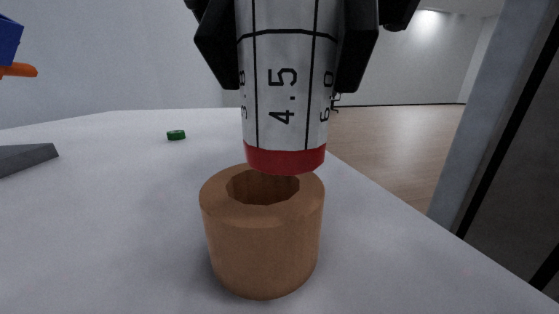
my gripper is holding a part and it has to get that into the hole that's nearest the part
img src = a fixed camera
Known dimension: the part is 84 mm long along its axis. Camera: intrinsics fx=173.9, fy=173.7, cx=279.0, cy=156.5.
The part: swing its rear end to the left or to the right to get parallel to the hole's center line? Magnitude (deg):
left, 1.0°

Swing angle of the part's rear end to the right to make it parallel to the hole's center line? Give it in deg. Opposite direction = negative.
-1.0

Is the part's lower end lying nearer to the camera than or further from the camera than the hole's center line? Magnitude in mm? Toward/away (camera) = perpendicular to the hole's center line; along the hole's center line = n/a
nearer, 7.3 mm

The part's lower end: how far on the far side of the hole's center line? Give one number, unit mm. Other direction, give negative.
-7.3

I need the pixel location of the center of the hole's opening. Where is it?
(263, 182)

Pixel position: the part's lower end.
(283, 159)

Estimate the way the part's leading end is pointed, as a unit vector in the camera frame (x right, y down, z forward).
[-0.02, 0.93, 0.36]

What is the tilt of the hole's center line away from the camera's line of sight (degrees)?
60.5°

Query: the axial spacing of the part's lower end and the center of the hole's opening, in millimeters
14.5 mm

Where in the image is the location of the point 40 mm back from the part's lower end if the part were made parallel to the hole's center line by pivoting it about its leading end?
(284, 42)

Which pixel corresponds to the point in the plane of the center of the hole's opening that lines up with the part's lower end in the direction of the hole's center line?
(283, 190)
